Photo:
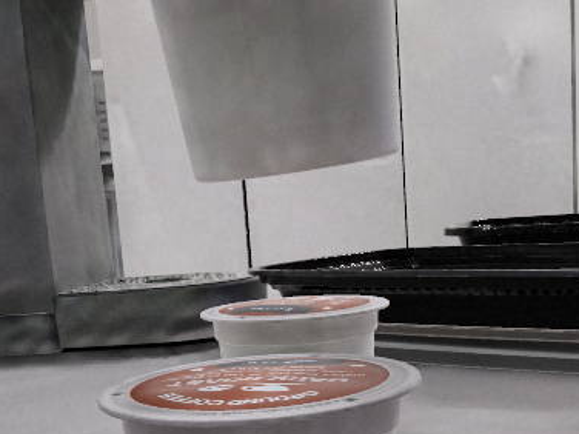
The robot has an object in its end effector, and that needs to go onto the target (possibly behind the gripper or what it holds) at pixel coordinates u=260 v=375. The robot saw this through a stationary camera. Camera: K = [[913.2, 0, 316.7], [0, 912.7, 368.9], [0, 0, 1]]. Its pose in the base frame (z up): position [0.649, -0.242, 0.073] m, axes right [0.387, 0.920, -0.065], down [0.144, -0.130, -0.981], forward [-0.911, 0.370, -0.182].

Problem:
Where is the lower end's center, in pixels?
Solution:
(297, 167)
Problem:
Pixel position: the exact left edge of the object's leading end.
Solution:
(195, 183)
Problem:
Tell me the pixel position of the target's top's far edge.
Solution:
(262, 352)
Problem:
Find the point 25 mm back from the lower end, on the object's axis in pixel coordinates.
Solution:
(276, 20)
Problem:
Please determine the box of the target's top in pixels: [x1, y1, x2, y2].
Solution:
[119, 351, 397, 407]
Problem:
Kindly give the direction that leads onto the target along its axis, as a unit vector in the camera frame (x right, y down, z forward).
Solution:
[0.07, 0.98, 0.18]
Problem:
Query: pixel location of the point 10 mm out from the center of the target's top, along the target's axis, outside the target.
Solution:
(255, 312)
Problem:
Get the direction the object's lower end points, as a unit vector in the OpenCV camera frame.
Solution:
[0.14, 0.95, 0.26]
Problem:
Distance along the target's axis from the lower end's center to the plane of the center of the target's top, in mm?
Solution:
32.6 mm
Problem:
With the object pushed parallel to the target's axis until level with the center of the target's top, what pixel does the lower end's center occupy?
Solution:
(309, 346)
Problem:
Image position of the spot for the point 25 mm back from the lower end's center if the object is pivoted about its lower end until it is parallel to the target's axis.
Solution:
(287, 20)
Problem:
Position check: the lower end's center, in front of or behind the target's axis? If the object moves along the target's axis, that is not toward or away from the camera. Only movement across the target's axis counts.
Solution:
behind
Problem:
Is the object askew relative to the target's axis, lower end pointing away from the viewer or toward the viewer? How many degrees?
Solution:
away, 4.5 degrees
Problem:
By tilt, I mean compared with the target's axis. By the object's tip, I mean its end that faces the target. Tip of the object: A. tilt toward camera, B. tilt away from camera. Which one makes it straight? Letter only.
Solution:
A
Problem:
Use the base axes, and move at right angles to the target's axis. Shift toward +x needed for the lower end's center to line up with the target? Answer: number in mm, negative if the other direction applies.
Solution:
20.4
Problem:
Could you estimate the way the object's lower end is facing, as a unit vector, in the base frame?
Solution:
[-0.04, 0.11, -0.99]
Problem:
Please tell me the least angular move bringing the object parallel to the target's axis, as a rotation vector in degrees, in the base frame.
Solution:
[-6, -3, 0]
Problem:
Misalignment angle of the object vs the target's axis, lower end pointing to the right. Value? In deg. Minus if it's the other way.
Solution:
4.8
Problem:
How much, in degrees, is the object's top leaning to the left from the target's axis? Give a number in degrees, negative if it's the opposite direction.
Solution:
4.8
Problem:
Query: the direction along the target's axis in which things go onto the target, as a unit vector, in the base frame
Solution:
[0.00, 0.00, -1.00]
